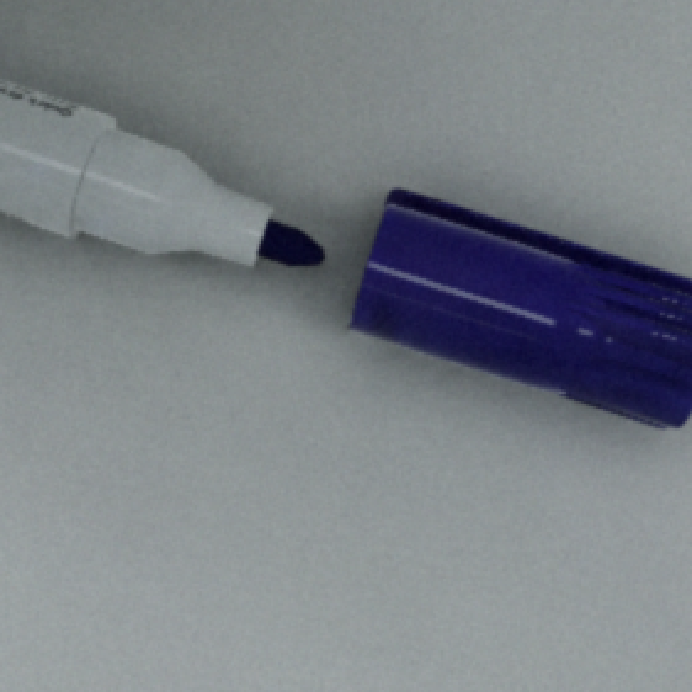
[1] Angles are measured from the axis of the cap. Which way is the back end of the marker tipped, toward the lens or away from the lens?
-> Toward the lens
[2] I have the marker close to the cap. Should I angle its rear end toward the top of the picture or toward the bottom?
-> Bottom
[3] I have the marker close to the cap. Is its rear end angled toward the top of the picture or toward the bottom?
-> Top
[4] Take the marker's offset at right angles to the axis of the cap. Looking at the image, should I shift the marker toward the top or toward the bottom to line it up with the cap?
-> Shift it toward the top of the image.
